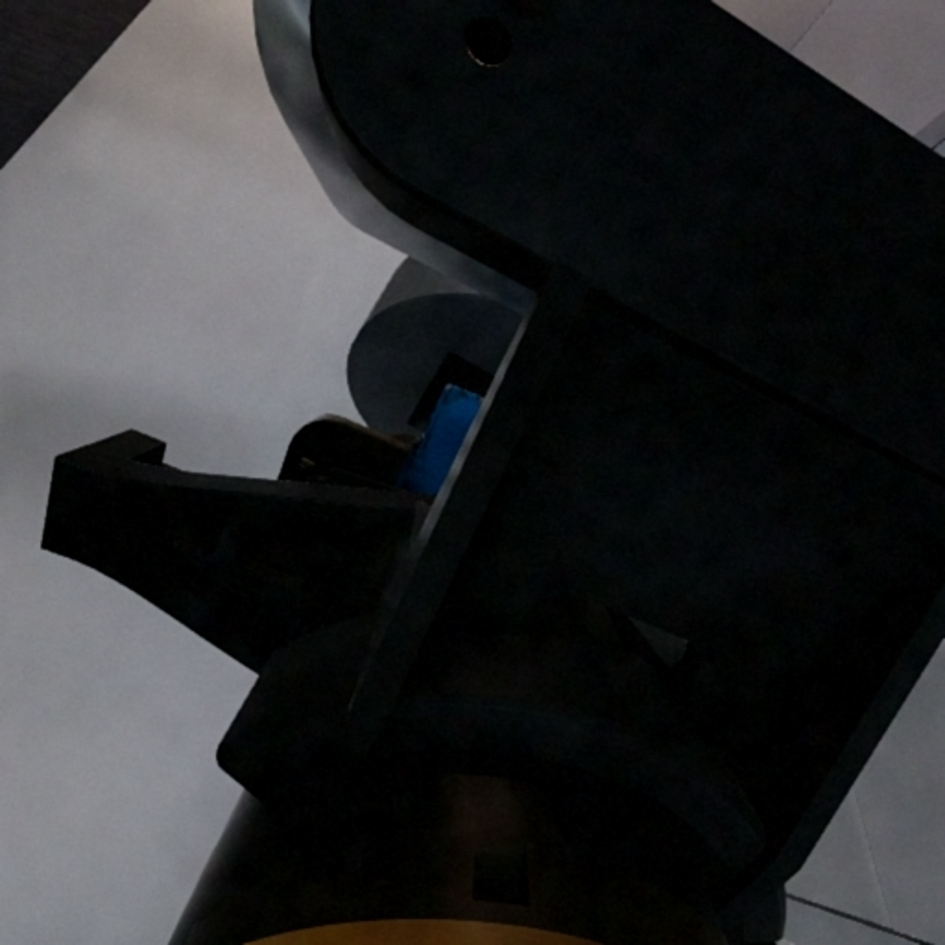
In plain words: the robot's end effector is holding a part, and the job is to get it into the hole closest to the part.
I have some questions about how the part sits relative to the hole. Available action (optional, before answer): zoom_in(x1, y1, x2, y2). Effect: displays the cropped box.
zoom_in(380, 240, 730, 590)
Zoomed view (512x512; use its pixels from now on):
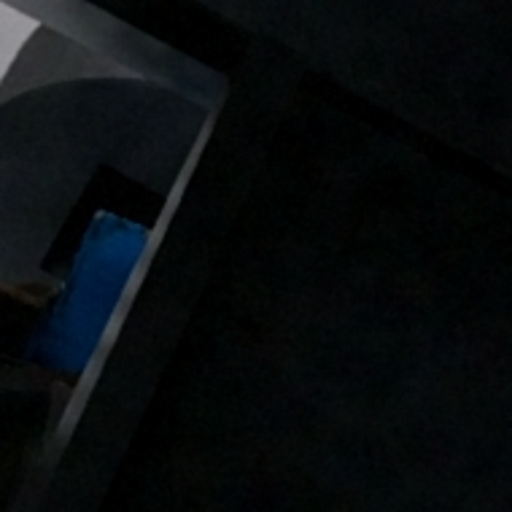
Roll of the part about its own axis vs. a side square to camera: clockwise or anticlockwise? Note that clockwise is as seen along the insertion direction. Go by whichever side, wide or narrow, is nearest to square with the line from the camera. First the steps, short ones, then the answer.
Across its leading end, its midline runs from (74, 257) to (240, 329)
Square to the camera, that would run from (72, 265) to (245, 322)
So it's rolled about 10° clockwise
=> clockwise
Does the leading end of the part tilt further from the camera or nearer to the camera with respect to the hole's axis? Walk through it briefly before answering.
If it were straight, the part would be seen about 53° from end-on
It's seen about 57° from end-on
Its rear end leans 57 - 53 = 4° further from the camera, so its leading end points nearer to the camera
=> nearer
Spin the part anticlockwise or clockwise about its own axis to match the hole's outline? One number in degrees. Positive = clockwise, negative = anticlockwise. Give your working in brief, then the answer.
Across its leading end, its midline runs from (74, 257) to (240, 329)
Matched to the hole, that would run from (77, 252) to (235, 333)
So it's rolled about 6° anticlockwise
=> 6
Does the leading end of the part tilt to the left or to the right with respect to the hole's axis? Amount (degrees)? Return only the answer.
1° right
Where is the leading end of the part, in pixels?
(159, 294)
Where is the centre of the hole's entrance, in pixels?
(148, 264)
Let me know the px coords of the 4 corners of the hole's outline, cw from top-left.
(101, 162), (277, 259), (183, 340), (37, 268)
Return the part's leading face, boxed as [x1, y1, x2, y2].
[56, 204, 284, 362]
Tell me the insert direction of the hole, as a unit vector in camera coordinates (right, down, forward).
[0.25, -0.81, 0.54]
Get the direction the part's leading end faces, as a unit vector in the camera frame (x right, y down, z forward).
[0.28, -0.83, 0.48]
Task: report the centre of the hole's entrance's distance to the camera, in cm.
19.1 cm
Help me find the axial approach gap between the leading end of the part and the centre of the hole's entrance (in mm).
9.7
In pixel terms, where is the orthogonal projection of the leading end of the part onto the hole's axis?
(139, 290)
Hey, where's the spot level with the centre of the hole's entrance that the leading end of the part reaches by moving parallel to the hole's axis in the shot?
(166, 267)
